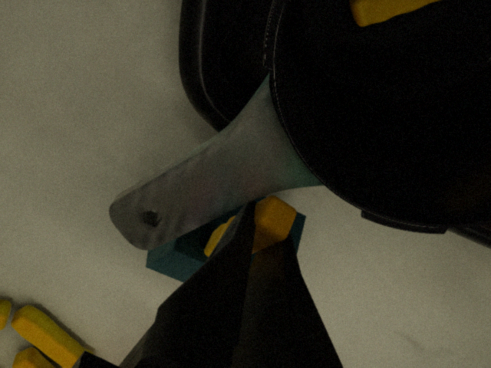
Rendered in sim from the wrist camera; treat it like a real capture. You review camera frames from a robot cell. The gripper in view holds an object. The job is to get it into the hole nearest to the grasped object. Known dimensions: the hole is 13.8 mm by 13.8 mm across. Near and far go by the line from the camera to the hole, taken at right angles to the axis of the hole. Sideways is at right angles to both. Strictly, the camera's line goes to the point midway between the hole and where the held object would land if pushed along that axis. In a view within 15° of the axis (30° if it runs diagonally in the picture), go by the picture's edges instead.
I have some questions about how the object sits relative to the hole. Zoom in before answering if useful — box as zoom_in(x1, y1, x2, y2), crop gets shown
zoom_in(150, 190, 260, 300)
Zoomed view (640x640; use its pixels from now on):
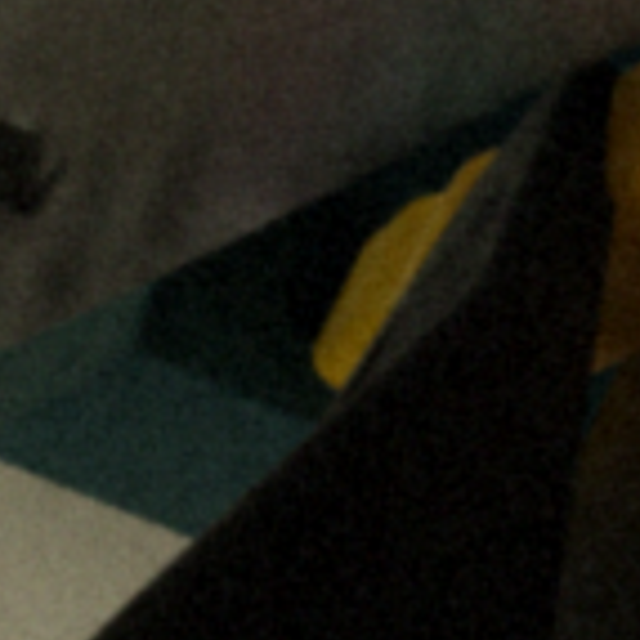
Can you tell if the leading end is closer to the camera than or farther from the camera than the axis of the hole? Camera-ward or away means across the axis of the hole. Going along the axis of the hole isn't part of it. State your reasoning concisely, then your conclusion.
Leading end at (392, 342), hole at (392, 270)
Gap along the axis ≈ 2.0 mm
Pushed straight in, it lands at (381, 348)
Its miss has a component of 47.7 px closer to the camera
Scale that way ≈ 12.74 px/mm
Offset = 47.7 / 12.74 = 3.7 mm
Answer: Closer
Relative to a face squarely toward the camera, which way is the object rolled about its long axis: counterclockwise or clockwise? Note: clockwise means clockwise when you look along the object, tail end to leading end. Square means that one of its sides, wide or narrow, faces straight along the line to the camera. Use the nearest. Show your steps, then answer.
Across its leading end, its midline runs from (329, 304) to (454, 380)
Square to the camera, that would run from (357, 276) to (428, 409)
So it's rolled about 33° counterclockwise
Answer: Counterclockwise
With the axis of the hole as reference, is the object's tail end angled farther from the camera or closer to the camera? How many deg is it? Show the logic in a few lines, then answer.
If it were straight, the object would be seen about 26° from end-on
It's seen about 26° from end-on
Its tail end leans 26 - 26 = 0°
Answer: 0°
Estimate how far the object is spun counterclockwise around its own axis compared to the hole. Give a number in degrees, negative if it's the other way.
-8
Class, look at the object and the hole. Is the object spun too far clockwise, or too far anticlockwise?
clockwise
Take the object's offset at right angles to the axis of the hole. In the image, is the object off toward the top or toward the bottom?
Bottom
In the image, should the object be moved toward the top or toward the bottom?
Top
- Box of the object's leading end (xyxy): [295, 237, 486, 449]
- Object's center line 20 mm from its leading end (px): (512, 277)
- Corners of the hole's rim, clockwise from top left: (334, 145), (502, 221), (450, 395), (276, 321)
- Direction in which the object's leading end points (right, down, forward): [-0.43, 0.30, 0.85]
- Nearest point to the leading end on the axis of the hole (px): (403, 263)
